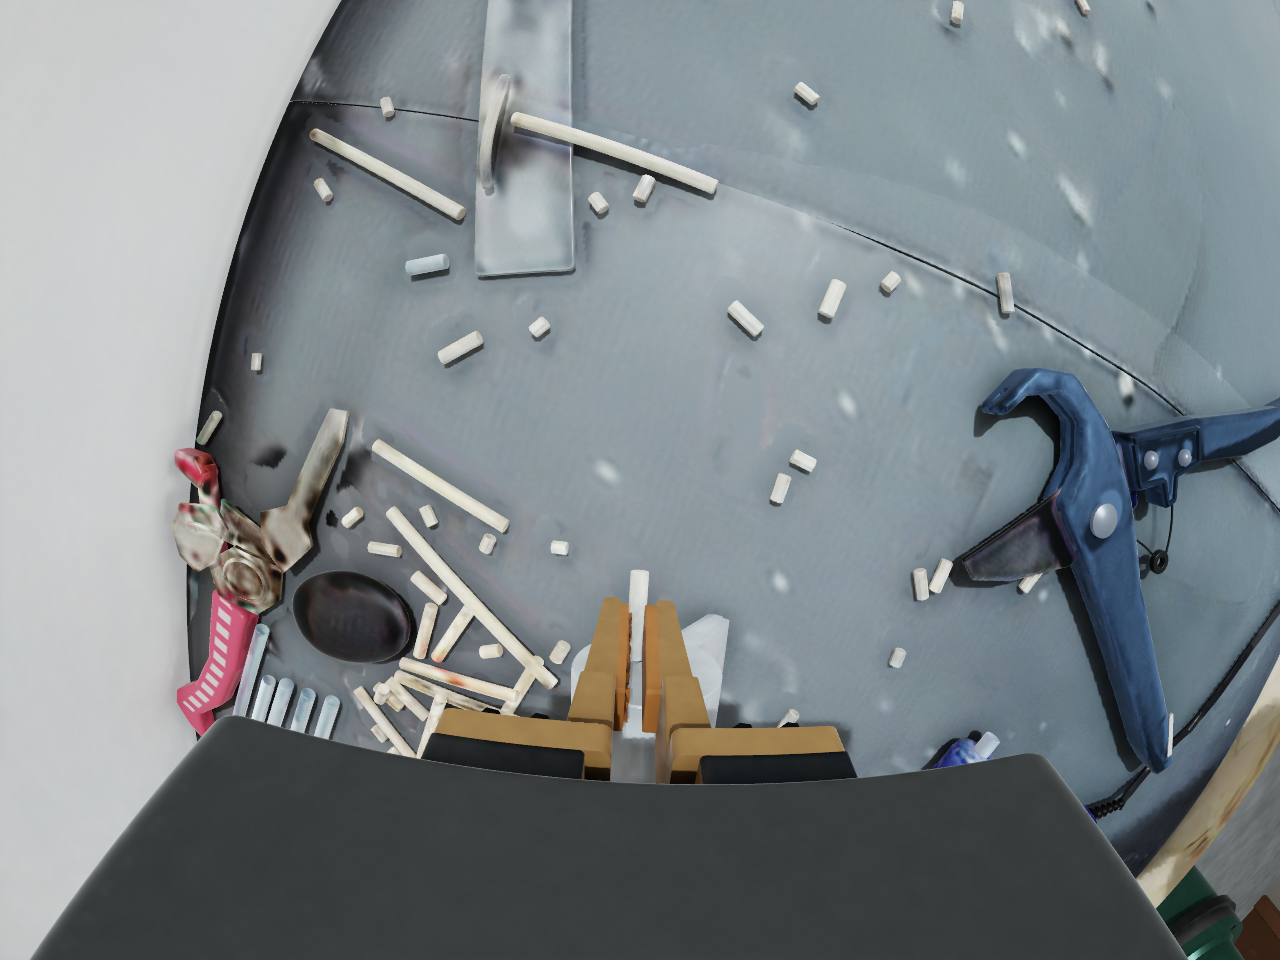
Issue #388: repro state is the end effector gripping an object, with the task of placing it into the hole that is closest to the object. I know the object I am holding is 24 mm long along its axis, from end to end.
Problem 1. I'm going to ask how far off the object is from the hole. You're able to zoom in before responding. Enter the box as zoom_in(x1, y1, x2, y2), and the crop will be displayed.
zoom_in(550, 540, 720, 710)
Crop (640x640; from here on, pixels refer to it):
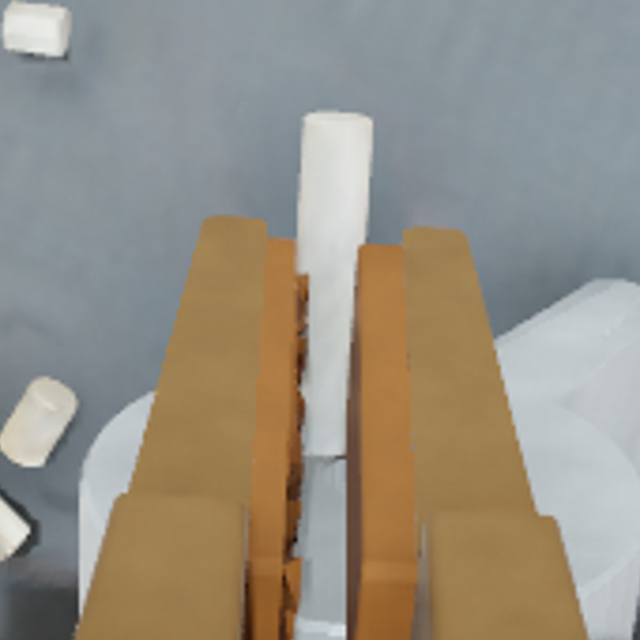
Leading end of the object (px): (318, 447)
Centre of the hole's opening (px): (366, 477)
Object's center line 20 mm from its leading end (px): (335, 167)
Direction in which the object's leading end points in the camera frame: [-0.06, 1.00, -0.02]
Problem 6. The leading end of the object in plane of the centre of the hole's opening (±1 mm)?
Yes
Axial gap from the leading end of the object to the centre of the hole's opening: 0.9 mm
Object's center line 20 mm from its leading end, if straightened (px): (335, 182)
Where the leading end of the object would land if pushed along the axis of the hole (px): (317, 458)
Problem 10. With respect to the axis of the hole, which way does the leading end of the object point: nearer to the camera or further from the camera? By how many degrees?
Nearer, 11°
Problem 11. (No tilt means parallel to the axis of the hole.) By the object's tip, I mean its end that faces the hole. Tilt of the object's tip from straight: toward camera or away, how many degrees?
Toward, 11°
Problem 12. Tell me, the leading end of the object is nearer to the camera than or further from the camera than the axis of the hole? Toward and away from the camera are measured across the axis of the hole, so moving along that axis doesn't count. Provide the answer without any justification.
Further
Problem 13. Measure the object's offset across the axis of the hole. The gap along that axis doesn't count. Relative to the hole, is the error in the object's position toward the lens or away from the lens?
Away from the lens
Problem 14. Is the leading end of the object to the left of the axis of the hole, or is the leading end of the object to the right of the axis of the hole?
Left
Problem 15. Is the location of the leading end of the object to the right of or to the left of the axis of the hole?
Left
